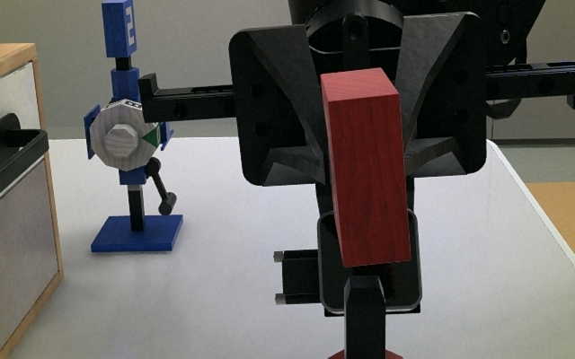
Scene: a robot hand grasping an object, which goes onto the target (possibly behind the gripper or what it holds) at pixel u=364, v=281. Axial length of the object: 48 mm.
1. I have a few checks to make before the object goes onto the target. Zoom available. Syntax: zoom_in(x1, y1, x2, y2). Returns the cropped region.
zoom_in(320, 160, 510, 350)
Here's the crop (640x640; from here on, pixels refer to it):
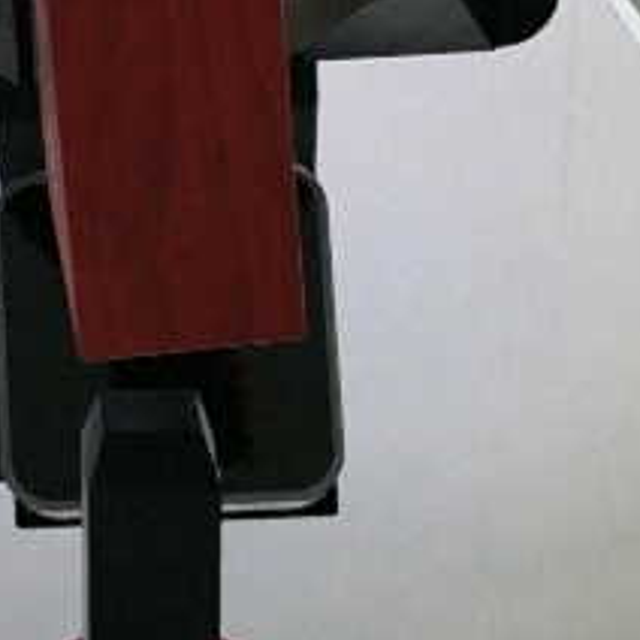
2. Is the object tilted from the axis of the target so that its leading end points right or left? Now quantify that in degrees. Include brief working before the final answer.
Leading end at (168, 263)
20 mm back along its center line: (150, 53)
If it were straight, that would be at (169, 53)
The difference has a component of 19.1 px left
At about 11.39 px/mm, that's 19.1 / 11.39 = 1.7 mm
Its back end leans asin(1.7 / 20) = 5° that way, so its leading end points right
So: 5 degrees right
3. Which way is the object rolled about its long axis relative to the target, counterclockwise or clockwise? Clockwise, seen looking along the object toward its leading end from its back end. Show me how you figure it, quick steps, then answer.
Across its leading end, its midline runs from (64, 274) to (273, 252)
Matched to the target, that would run from (63, 269) to (274, 257)
So it's rolled about 7° counterclockwise
So: Counterclockwise
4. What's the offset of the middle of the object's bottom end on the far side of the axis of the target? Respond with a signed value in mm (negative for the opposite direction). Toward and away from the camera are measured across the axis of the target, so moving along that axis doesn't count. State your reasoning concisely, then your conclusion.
Leading end at (168, 263), target at (148, 409)
Gap along the axis ≈ 12.1 mm
Pushed straight on, it lands at (168, 385)
Its miss has a component of 25.0 px farther from the camera
Scale that way ≈ 4.73 px/mm
Offset = 25.0 / 4.73 = 5.3 mm
So: 5.3
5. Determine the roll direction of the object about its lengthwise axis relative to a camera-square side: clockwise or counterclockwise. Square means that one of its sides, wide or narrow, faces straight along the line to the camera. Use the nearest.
Counterclockwise
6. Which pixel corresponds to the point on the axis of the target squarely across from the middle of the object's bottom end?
(149, 286)
